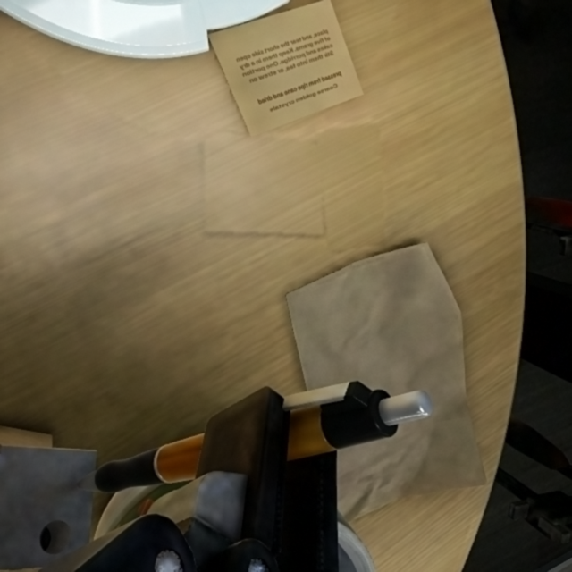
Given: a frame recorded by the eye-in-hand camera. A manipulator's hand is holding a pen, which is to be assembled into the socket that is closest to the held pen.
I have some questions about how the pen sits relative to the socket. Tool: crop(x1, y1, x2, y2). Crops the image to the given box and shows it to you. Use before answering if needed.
crop(0, 382, 190, 572)
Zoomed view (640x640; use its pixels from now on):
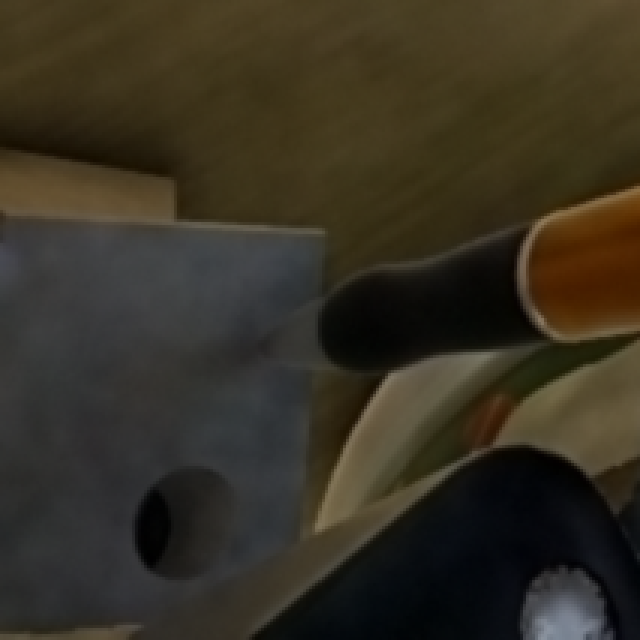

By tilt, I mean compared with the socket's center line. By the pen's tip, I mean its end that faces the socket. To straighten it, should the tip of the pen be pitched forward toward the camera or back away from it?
The tip should be pitched back away from the camera.

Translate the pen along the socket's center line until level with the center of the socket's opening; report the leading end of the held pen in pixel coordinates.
[264, 347]

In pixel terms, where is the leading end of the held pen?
[268, 346]

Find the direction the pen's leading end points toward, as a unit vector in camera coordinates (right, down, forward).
[-0.74, 0.34, 0.59]

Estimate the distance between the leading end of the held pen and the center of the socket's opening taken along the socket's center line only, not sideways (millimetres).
1.0 mm

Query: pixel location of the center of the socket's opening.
[187, 522]

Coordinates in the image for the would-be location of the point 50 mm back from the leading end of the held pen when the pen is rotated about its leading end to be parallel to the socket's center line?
[512, 277]

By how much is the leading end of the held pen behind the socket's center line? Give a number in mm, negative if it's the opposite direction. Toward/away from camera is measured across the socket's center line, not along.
9.3

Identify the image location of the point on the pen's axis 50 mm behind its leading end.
[554, 279]

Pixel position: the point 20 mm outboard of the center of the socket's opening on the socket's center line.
[274, 509]
